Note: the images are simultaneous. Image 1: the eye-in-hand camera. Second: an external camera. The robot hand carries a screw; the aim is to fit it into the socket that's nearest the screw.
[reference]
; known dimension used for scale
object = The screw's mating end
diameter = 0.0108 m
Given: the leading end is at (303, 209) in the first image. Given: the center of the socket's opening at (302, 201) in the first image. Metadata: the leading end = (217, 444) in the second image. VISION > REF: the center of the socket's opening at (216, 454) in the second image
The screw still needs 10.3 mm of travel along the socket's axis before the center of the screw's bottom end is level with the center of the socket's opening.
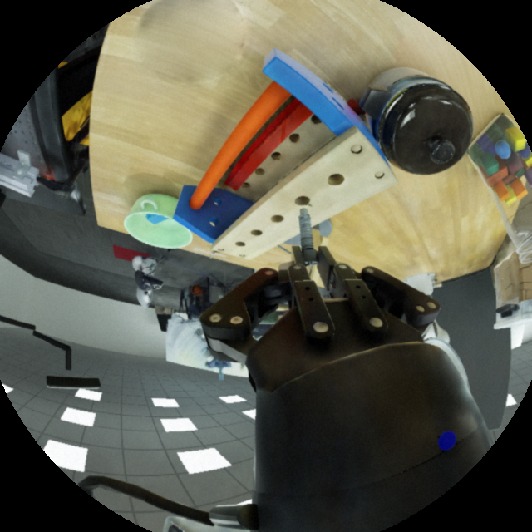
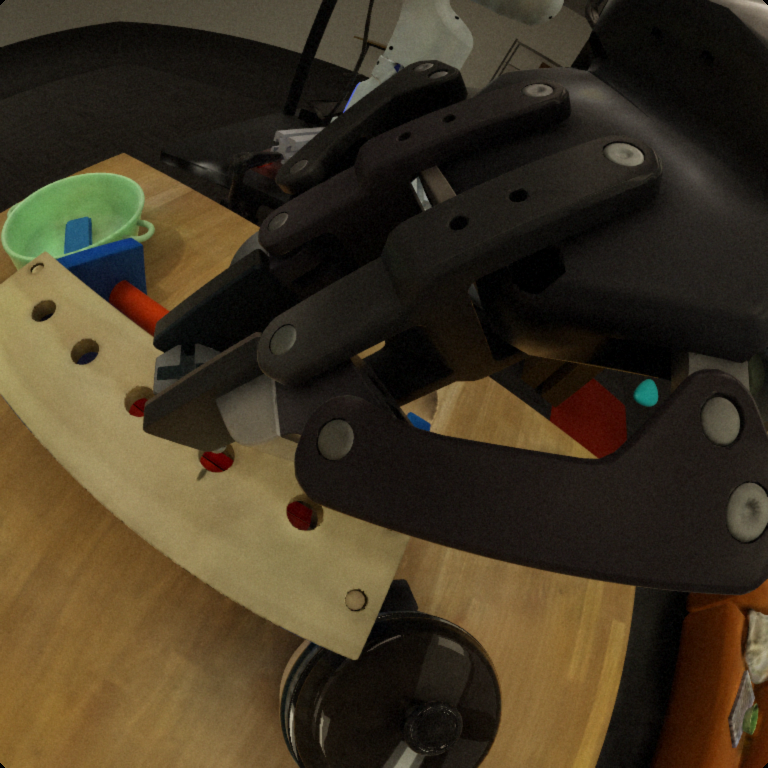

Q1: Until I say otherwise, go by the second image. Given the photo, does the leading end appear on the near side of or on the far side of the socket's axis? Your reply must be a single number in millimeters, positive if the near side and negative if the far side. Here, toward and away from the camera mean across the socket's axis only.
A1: 0

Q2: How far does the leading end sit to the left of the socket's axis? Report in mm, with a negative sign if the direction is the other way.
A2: 0

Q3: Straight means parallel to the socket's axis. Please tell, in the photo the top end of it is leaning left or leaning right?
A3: left

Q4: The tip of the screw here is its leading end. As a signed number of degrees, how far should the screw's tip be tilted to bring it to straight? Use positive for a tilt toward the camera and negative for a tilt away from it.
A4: +3°
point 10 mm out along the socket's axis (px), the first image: (303, 209)
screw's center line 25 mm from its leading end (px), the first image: (306, 234)
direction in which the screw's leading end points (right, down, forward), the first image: [-0.03, -0.98, 0.20]
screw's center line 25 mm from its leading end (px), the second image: (204, 416)
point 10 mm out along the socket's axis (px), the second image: (216, 444)
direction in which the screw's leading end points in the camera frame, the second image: [-0.25, 0.49, 0.84]
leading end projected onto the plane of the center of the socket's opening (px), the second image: (217, 455)
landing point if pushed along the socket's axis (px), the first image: (302, 200)

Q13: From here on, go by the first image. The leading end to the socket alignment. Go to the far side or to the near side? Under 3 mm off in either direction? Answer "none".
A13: none
